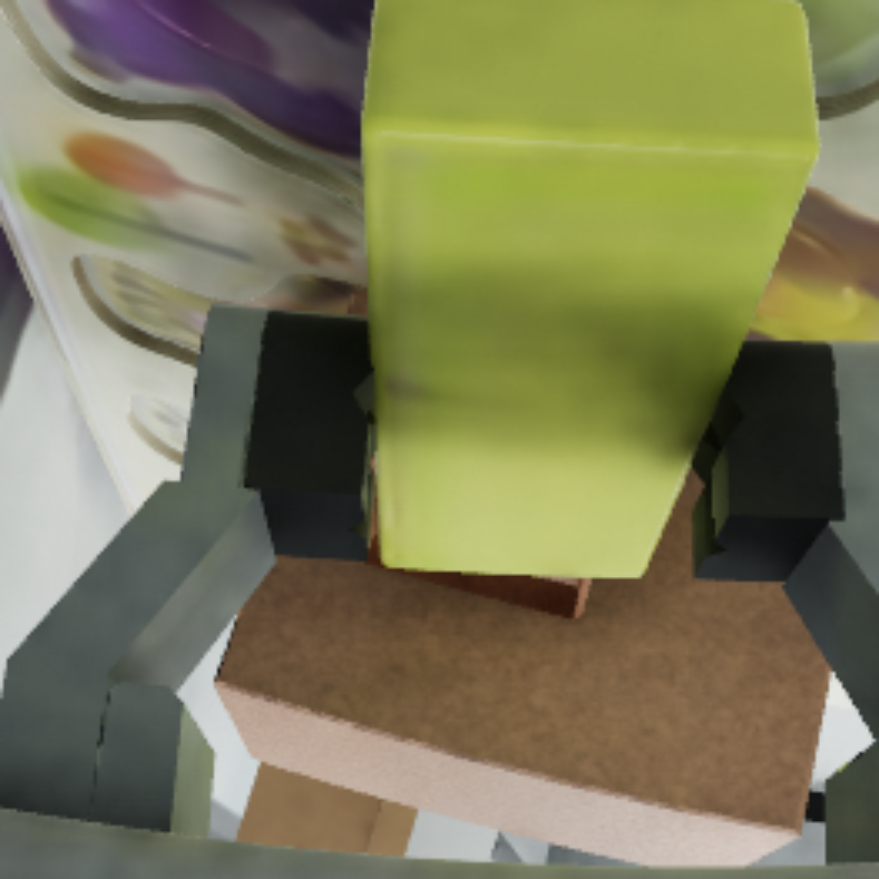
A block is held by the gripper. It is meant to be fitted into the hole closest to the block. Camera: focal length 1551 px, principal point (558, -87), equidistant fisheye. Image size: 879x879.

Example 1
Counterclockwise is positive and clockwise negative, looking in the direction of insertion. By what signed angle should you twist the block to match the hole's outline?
-13.1°
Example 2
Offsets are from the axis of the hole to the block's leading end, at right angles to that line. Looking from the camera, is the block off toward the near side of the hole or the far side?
Near side
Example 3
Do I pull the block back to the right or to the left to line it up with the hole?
left
